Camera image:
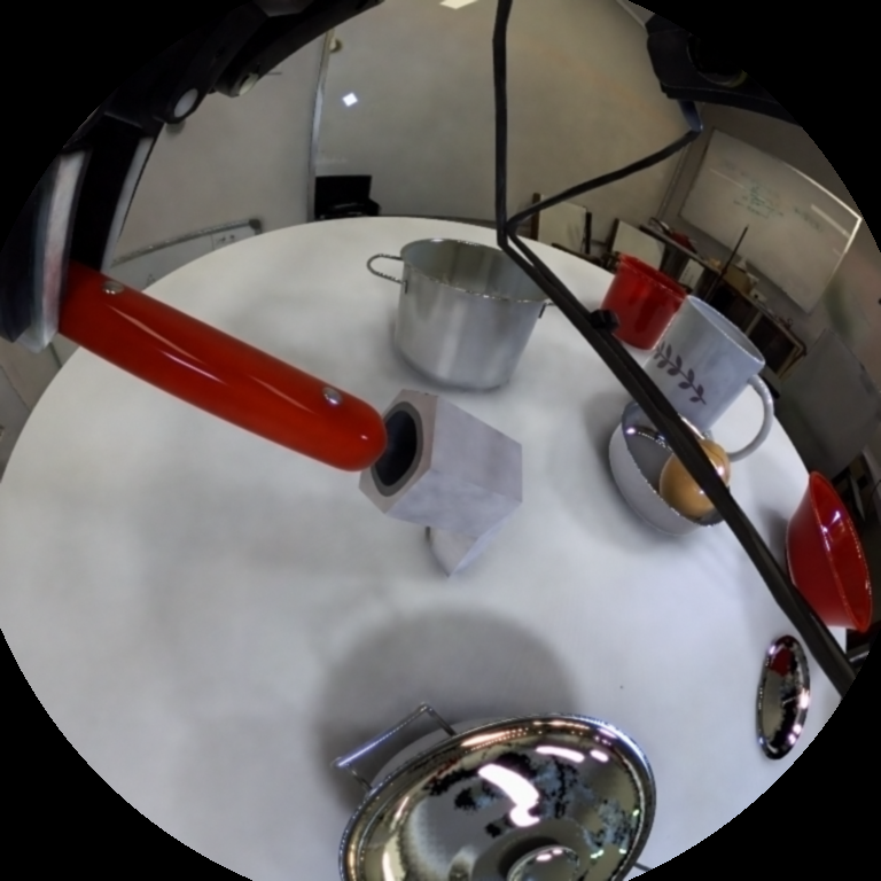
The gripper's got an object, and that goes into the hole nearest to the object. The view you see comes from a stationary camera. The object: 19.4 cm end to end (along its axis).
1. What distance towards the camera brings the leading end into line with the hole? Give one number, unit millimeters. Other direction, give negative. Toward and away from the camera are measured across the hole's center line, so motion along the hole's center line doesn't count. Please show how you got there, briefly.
Leading end at (381, 446), hole at (393, 446)
Gap along the axis ≈ 5.2 mm
Pushed straight in, it lands at (399, 453)
Its miss has a component of 7.7 px closer to the camera
Scale that way ≈ 2.1 px/mm
Offset = 7.7 / 2.1 = 3.7 mm
So: -3.7
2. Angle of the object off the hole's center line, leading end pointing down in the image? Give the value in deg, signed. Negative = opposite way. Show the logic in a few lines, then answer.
Leading end at (381, 446)
50 mm back along its center line: (172, 353)
If it were straight, that would be at (170, 356)
The difference has a component of 3.3 px up in the image
At about 5.4 px/mm, that's 3.3 / 5.4 = 0.6 mm
Its back end leans asin(0.6 / 50) = 1° that way, so its leading end points down in the image
So: 1
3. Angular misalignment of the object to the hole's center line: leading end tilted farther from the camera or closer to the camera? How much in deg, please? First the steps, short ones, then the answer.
If it were straight, the object would be seen about 62° from end-on
It's seen about 62° from end-on
Its back end leans 62 - 62 = 0°
So: 0 deg
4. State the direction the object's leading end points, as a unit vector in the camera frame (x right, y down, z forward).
[0.72, 0.35, 0.60]
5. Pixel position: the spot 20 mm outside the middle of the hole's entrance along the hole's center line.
(322, 416)
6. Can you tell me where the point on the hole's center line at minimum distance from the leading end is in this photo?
(376, 439)
